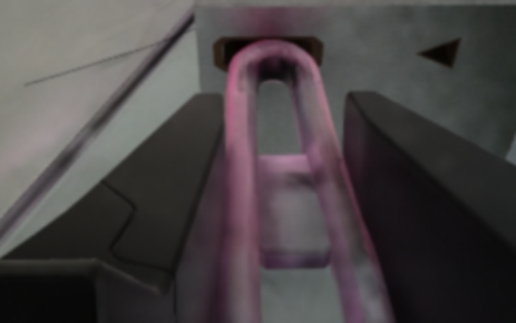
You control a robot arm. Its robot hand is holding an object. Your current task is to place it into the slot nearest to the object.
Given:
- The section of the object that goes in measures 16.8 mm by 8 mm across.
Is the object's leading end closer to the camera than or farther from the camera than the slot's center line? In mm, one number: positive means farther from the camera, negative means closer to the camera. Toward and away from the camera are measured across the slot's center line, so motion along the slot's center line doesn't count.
-2
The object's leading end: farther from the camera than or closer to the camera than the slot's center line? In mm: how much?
Closer, 2 mm
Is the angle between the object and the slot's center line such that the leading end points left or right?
Left
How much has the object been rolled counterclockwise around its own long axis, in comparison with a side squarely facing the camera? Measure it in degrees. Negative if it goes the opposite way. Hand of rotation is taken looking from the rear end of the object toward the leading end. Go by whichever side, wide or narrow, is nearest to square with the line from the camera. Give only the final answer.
-6.4
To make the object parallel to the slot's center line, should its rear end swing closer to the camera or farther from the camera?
Farther
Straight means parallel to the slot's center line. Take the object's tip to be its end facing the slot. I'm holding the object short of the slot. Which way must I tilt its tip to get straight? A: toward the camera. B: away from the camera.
A
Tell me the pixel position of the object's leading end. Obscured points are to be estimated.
(270,53)
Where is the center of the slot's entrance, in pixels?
(267,55)
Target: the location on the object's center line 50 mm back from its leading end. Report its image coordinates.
(293,237)
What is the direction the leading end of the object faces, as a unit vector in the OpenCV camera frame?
[0.01, -0.41, 0.91]
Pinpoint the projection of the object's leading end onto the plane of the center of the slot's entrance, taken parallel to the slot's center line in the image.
(269,48)
